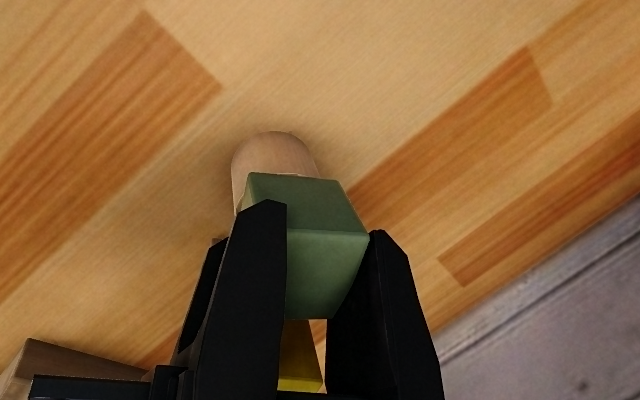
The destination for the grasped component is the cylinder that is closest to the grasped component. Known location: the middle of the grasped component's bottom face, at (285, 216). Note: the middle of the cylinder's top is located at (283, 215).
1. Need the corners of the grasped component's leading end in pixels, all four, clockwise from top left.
(247, 169), (340, 179), (316, 256), (232, 252)

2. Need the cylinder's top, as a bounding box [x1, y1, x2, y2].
[235, 173, 331, 252]

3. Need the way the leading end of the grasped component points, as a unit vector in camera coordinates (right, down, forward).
[-0.24, -0.53, 0.81]

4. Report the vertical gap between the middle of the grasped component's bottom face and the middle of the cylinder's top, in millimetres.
1.2

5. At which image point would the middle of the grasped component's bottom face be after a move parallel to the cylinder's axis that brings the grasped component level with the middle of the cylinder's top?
(284, 214)

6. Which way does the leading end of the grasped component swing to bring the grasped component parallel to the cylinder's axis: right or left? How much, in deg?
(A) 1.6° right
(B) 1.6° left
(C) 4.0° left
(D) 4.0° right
A

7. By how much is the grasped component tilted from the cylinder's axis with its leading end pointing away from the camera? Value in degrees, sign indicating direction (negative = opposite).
0.3

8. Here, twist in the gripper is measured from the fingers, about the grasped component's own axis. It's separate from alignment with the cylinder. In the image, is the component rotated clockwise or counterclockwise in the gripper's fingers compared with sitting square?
counterclockwise

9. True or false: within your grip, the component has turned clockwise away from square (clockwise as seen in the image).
False

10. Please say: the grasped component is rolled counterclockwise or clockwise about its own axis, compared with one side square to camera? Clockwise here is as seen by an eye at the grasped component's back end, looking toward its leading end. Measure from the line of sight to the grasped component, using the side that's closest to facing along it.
Clockwise

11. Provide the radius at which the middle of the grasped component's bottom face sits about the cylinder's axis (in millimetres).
0.4
